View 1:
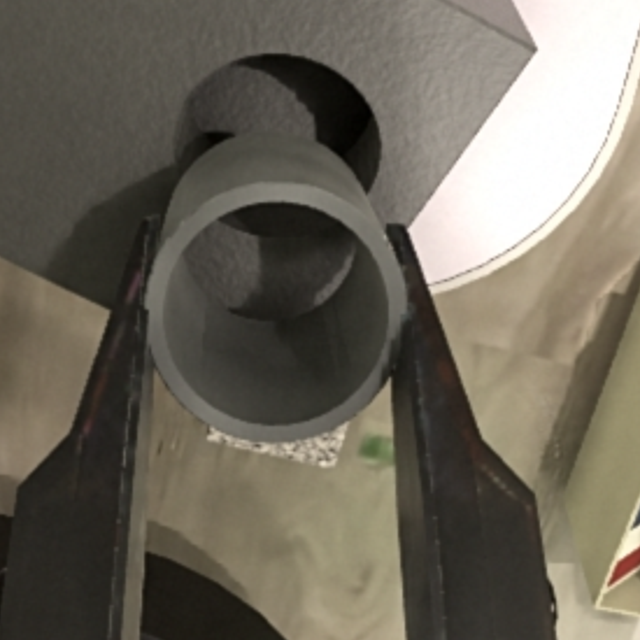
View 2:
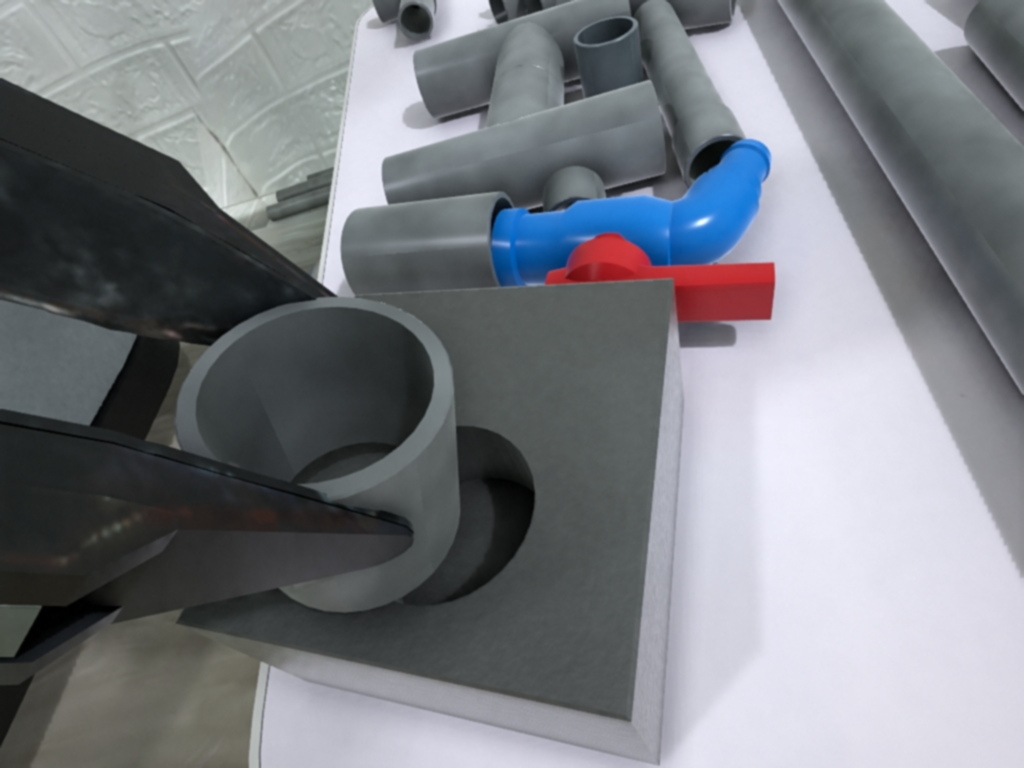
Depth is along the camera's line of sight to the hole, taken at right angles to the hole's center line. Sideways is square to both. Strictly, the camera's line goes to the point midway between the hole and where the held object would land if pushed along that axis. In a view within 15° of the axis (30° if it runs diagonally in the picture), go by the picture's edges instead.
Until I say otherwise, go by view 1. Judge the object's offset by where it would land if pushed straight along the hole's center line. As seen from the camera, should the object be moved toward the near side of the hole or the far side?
near
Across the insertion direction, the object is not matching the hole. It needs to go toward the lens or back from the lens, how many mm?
Toward the lens, 11.9 mm.
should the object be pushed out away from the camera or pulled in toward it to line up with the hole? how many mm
pulled in toward the camera, 11.9 mm
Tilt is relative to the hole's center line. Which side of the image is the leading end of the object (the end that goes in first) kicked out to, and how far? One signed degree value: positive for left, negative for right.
3°
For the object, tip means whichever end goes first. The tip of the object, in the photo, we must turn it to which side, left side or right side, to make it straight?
right
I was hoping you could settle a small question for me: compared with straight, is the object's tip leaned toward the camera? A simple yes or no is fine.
No
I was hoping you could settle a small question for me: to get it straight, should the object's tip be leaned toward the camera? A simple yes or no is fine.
Yes
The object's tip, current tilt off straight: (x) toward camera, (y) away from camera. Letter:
y
